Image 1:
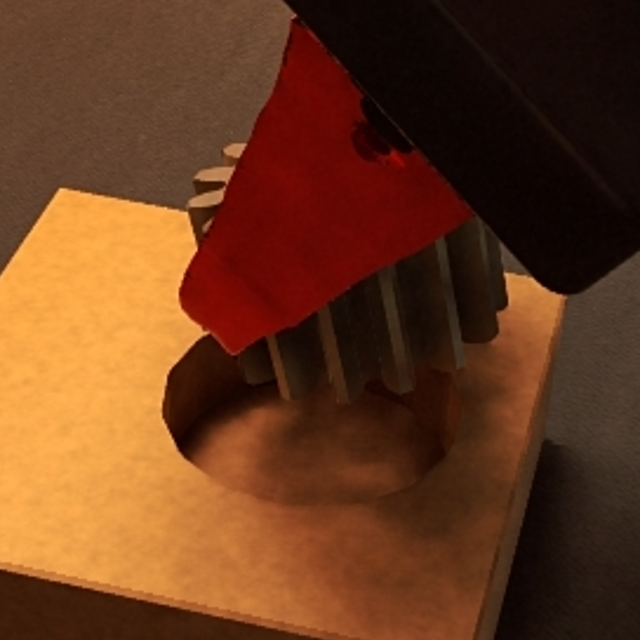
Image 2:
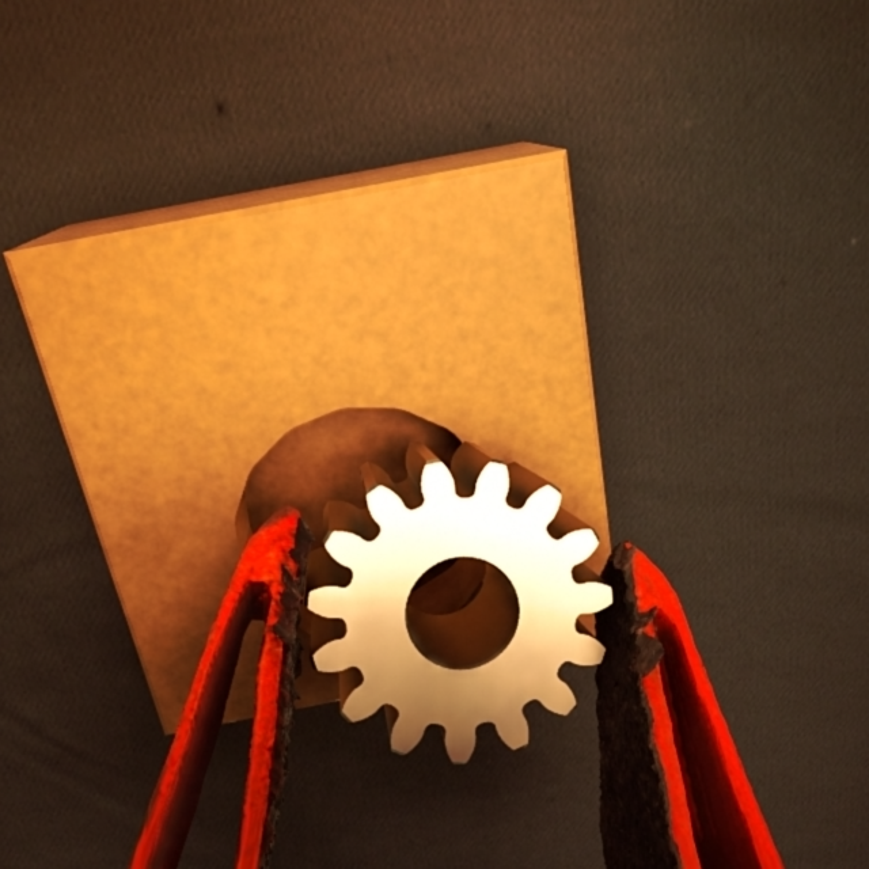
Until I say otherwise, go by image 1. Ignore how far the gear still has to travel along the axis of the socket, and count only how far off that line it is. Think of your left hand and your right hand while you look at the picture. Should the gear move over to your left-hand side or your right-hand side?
It should move over to the left-hand side.

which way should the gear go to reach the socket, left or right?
left

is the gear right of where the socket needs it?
yes

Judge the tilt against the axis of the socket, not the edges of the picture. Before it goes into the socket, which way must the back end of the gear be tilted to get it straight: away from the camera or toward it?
The back end must be tilted 6.9° toward the camera.

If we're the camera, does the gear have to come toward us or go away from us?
toward us

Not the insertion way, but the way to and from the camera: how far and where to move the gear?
9.0 mm closer to the camera

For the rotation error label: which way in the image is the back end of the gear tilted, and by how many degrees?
Left, 12.9°
